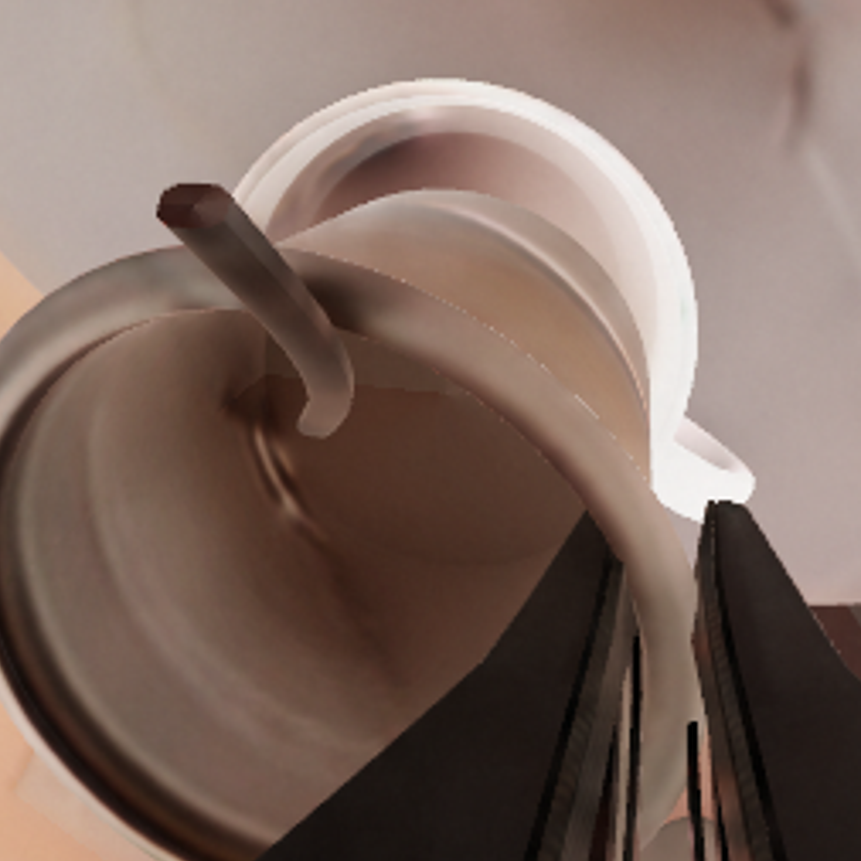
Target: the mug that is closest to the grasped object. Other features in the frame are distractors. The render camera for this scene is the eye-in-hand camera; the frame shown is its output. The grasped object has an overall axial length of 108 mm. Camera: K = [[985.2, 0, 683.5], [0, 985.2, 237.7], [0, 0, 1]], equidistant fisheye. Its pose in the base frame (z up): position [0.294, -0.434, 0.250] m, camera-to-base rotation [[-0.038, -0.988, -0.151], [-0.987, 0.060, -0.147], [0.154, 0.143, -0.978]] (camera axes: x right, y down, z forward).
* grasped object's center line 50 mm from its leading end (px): x=370, y=516

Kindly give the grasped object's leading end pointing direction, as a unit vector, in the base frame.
[0.03, -0.14, -0.99]

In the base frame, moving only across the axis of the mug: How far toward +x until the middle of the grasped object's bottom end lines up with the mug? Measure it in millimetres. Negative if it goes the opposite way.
3
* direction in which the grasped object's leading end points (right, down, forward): [-0.02, -0.18, 0.98]
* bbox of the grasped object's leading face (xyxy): [261, 190, 649, 566]

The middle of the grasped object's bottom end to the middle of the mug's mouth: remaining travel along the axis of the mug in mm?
Unclear at this size: about 15 to 35 mm. A closer look would help.

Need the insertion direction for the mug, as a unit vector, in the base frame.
[0.00, 0.00, -1.00]

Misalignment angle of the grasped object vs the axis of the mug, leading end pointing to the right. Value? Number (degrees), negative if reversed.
7

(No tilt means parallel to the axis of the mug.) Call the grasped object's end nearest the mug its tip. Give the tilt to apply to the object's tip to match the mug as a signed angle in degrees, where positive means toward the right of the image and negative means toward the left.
-7°
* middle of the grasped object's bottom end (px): x=448, y=390

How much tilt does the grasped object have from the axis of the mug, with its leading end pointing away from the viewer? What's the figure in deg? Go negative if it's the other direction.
-5
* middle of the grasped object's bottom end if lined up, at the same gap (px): x=431, y=372
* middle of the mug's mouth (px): x=441, y=342

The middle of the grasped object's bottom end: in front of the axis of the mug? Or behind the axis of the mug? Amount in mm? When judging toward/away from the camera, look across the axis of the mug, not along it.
behind, 2 mm
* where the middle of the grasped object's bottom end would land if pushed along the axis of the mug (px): x=456, y=357
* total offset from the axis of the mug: 4 mm
